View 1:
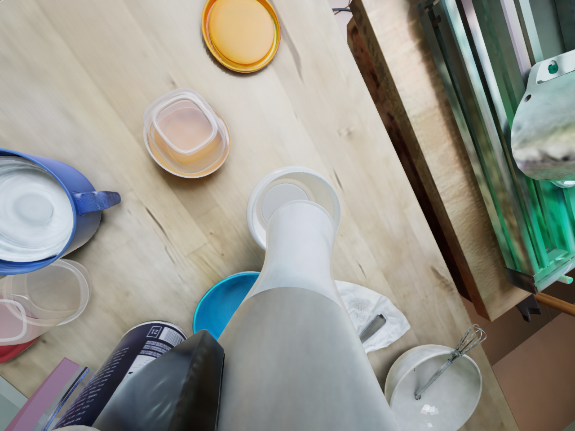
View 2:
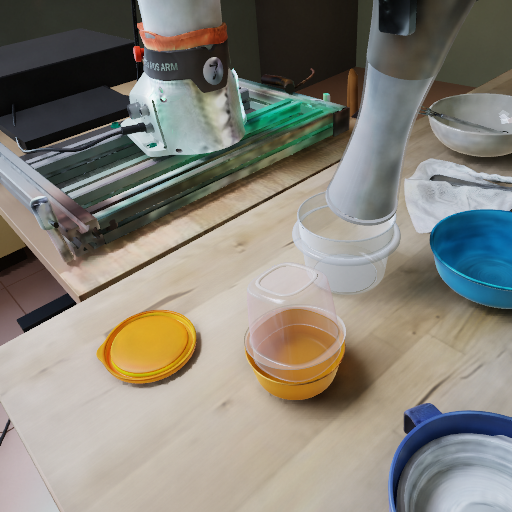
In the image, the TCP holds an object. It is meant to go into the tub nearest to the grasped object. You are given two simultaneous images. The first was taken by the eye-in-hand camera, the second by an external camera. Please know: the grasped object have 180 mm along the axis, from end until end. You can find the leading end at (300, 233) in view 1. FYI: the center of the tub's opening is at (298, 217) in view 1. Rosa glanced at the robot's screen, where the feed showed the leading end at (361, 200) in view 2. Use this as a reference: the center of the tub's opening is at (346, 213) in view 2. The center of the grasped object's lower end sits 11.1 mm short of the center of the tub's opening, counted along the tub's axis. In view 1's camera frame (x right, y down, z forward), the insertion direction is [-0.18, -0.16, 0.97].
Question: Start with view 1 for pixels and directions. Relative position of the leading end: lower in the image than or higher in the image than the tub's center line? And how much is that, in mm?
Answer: Lower, 13.1 mm

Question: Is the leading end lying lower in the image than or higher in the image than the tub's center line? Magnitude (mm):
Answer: Lower, 13.1 mm

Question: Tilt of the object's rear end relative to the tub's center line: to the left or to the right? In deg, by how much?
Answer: Left, 15°

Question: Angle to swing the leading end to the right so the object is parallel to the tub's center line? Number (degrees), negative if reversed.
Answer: -15

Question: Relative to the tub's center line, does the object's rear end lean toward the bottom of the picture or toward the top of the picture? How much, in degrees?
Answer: Down, 5°

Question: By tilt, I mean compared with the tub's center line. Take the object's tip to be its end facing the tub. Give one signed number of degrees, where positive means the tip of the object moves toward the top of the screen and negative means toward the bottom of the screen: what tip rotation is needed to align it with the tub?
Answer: -5

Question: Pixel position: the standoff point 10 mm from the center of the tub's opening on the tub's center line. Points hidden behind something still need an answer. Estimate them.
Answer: (301, 218)

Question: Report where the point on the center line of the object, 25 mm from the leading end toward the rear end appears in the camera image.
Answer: (299, 243)

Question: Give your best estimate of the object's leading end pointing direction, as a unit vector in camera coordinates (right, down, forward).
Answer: [0.08, -0.25, 0.96]

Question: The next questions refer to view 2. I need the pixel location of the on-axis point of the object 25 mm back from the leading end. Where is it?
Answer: (367, 178)

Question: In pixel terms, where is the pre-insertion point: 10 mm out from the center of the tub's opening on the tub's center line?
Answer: (346, 203)

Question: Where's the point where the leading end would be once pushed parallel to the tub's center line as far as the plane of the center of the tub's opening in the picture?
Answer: (360, 211)

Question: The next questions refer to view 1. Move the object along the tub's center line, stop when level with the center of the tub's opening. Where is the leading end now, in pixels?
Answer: (297, 230)
